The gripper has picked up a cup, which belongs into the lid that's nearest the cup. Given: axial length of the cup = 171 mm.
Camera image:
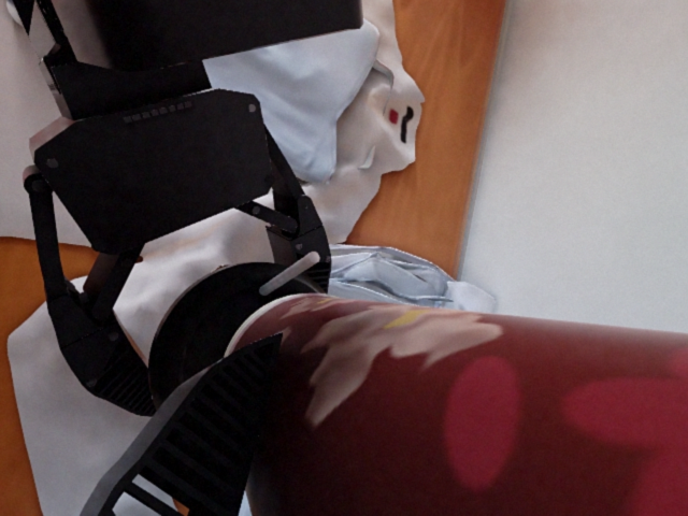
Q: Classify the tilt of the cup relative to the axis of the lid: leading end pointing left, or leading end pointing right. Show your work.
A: Leading end at [301, 373]
50 mm back along its center line: [360, 421]
If it were straight, that would be at [372, 414]
The difference has a component of 11.8 px left
At about 2.96 px/mm, that's 11.8 / 2.96 = 4.0 mm
Its rear end leans asin(4.0 / 50) = 5° that way, so its leading end points right
So: Right
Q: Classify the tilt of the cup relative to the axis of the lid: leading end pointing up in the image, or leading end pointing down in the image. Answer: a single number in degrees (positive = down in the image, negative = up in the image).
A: -1
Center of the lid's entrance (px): [265, 365]
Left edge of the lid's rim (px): [180, 377]
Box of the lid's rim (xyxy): [181, 286, 334, 447]
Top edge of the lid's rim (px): [265, 285]
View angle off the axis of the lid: 24 degrees
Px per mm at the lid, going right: 2.2
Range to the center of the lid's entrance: 18.7 cm
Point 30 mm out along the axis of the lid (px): [292, 383]
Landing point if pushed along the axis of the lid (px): [279, 360]
